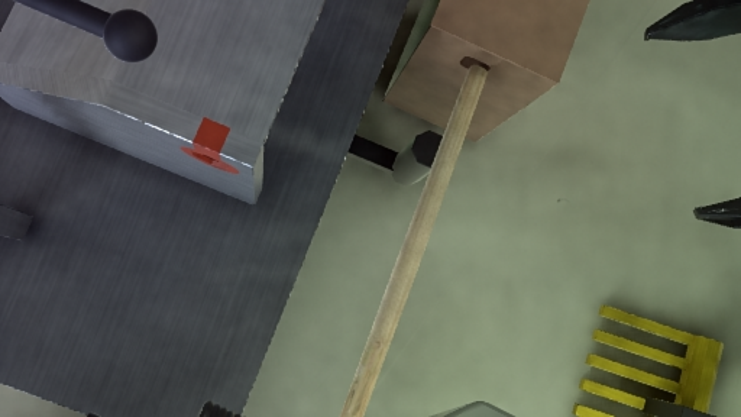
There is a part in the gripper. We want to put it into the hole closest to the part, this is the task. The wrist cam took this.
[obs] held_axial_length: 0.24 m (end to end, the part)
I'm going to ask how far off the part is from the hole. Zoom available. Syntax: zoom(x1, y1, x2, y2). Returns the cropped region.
zoom(400, 0, 550, 150)
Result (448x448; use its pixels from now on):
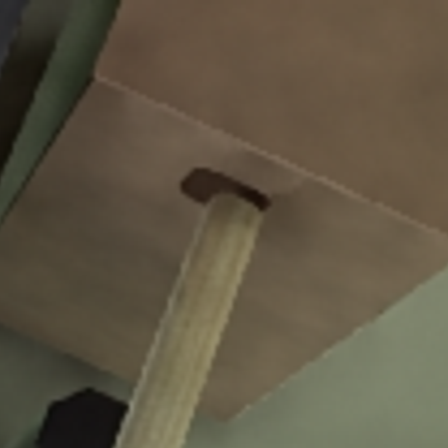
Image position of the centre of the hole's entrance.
[224, 194]
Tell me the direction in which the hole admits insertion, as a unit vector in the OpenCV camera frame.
[0.37, -0.91, 0.17]
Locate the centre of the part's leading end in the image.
[232, 214]
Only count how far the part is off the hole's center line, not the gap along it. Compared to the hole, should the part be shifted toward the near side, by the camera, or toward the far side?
Toward the far side, 3.6 mm.
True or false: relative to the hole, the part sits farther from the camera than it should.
False
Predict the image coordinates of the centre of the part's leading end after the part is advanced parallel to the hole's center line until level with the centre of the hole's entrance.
[242, 190]
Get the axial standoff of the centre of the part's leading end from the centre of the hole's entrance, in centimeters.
0.39 cm
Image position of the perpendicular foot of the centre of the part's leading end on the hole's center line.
[214, 218]
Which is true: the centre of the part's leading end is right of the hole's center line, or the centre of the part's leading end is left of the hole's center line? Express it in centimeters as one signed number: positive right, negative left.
+0.21
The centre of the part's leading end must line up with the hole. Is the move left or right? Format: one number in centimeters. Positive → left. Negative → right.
+0.21
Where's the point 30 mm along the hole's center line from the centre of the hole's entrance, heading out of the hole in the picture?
[149, 381]
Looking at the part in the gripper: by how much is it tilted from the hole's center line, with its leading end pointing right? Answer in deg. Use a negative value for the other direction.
-1
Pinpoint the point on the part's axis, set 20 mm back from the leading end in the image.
[197, 311]
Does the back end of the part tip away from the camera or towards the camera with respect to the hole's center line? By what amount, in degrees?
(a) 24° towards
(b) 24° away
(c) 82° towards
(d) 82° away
a
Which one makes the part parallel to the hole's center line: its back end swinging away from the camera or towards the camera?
away
